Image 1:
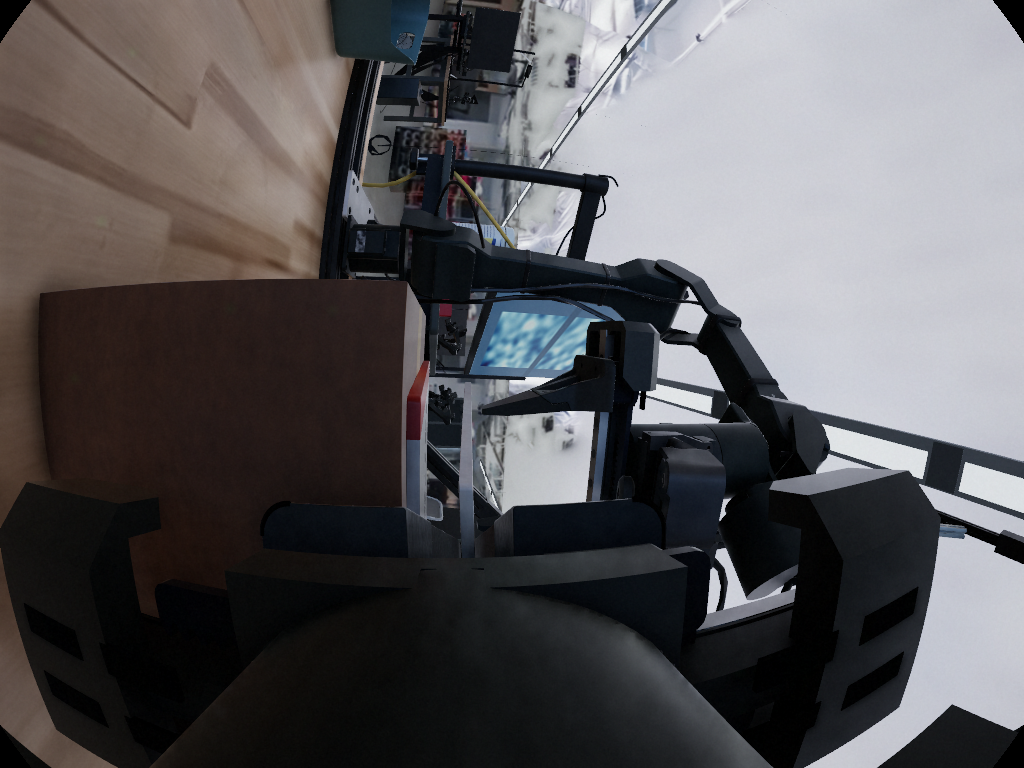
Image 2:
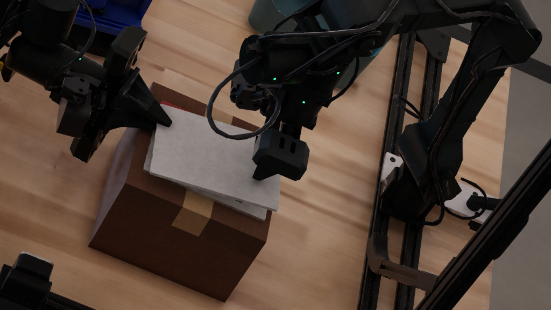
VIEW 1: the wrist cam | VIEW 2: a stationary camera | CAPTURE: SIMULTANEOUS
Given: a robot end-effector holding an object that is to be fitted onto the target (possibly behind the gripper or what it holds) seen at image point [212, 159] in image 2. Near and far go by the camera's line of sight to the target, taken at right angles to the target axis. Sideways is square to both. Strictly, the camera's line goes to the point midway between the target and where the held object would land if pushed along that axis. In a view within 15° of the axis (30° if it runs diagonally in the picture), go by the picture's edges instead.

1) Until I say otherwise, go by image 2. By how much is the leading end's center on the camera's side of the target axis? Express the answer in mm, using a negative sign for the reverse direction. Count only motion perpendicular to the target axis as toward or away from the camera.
17

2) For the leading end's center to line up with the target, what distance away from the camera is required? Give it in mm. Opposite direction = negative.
17

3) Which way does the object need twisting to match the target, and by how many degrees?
Clockwise, 4°

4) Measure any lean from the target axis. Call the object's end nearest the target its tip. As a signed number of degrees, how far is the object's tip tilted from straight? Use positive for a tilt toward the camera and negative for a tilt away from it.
+2°

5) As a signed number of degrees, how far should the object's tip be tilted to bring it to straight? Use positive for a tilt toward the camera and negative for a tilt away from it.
-2°

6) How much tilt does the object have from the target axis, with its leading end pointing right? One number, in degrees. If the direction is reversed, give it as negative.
5

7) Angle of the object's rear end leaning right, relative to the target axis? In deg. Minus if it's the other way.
-5
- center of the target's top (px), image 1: [424, 501]
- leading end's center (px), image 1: [466, 533]
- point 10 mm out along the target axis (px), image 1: [445, 501]
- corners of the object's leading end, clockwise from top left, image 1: [465, 381], [469, 551], [475, 738], [458, 485]
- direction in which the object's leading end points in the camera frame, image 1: [-1.00, 0.01, -0.10]
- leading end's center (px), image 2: [217, 158]
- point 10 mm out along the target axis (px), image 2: [216, 154]
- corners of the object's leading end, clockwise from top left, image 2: [159, 105], [281, 143], [277, 212], [149, 174]
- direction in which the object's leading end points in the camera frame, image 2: [-0.34, 0.69, 0.63]
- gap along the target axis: 21 mm
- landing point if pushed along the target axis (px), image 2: [210, 169]
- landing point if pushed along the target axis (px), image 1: [424, 533]
